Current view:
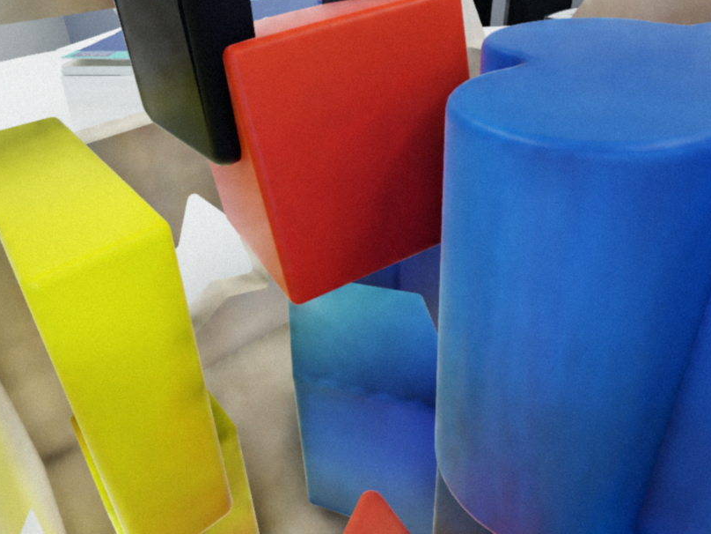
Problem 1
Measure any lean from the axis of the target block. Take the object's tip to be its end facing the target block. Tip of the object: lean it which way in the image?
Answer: Left
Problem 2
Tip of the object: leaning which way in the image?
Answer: Right
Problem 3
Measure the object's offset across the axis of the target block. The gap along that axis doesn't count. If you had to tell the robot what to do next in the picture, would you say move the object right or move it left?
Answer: I'd say move it right.
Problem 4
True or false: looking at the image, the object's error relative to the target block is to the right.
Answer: False
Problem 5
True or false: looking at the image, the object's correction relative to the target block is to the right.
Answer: True
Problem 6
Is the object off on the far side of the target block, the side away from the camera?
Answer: No
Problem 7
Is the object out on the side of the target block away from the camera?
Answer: No
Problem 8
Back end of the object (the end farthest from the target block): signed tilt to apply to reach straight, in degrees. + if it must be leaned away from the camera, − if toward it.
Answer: -3°
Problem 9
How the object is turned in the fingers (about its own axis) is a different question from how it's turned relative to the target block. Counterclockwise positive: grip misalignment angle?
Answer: -13°
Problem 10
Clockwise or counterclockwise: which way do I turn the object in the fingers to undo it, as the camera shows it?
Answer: counterclockwise
